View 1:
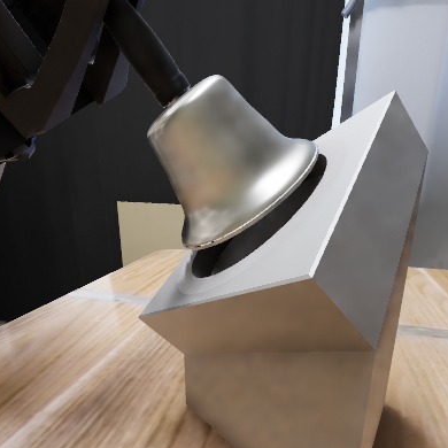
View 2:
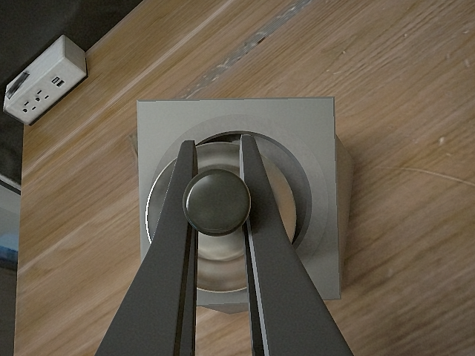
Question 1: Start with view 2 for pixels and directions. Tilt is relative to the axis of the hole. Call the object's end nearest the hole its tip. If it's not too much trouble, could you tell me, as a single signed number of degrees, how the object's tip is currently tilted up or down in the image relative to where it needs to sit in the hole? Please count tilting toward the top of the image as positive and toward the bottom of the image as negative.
-6°
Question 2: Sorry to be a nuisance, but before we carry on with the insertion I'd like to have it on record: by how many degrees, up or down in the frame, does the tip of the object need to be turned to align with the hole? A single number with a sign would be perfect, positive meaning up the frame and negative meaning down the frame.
+6°
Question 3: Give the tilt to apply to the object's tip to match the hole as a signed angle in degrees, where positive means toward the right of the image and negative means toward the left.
-2°
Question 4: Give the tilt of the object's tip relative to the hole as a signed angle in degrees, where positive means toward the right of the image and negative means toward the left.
+2°
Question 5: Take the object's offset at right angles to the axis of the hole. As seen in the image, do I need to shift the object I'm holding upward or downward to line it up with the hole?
upward
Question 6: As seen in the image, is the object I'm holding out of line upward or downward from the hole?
downward
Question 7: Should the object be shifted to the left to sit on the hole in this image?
No
